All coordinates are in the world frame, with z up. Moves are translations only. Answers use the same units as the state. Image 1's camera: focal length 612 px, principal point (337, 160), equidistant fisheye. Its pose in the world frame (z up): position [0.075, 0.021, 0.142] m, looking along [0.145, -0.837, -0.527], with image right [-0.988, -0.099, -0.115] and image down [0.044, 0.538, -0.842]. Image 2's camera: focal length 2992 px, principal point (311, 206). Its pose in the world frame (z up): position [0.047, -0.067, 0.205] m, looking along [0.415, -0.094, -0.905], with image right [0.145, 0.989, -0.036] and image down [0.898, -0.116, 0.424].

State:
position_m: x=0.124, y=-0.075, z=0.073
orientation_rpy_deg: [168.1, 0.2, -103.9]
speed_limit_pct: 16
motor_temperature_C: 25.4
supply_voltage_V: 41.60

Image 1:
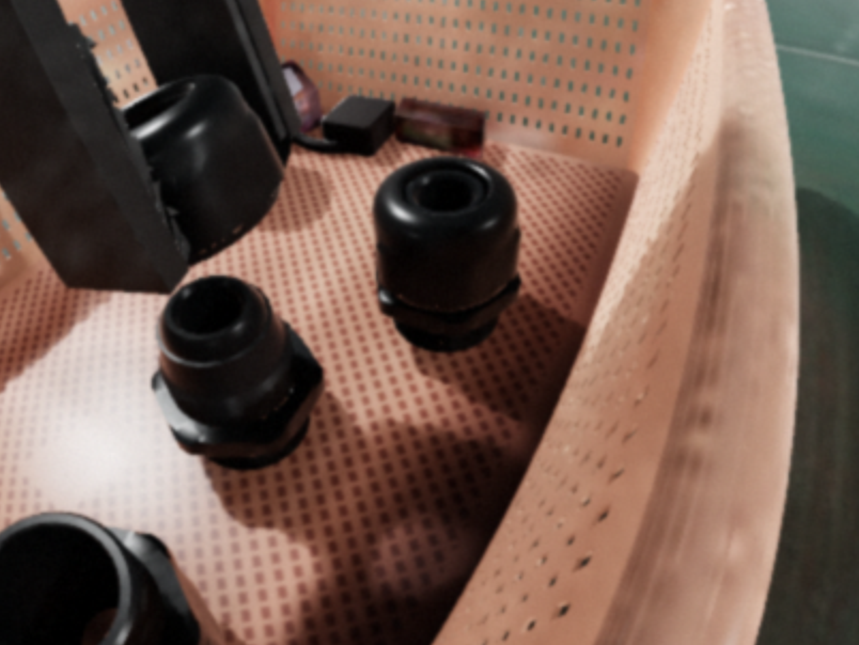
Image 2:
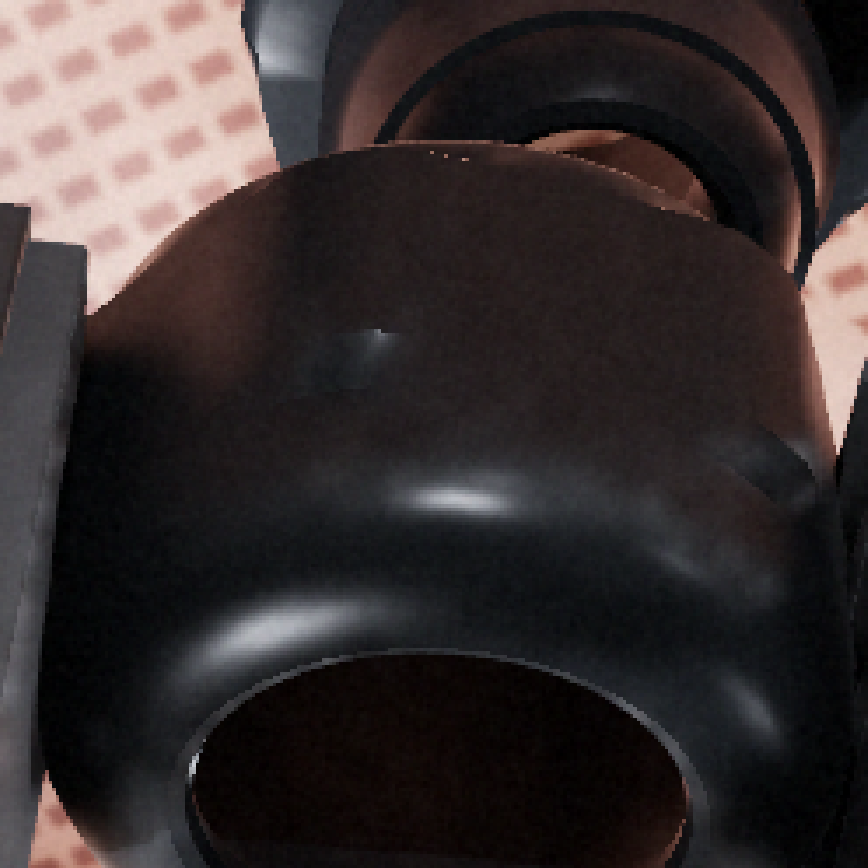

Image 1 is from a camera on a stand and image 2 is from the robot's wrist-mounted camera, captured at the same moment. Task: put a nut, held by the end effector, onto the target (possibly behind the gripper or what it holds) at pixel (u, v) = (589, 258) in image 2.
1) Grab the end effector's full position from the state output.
x=0.124, y=-0.075, z=0.073
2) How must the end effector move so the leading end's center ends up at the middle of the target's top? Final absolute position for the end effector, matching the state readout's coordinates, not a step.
x=0.125, y=-0.067, z=0.055
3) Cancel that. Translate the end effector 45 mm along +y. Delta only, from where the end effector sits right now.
x=0.000, y=0.045, z=0.000
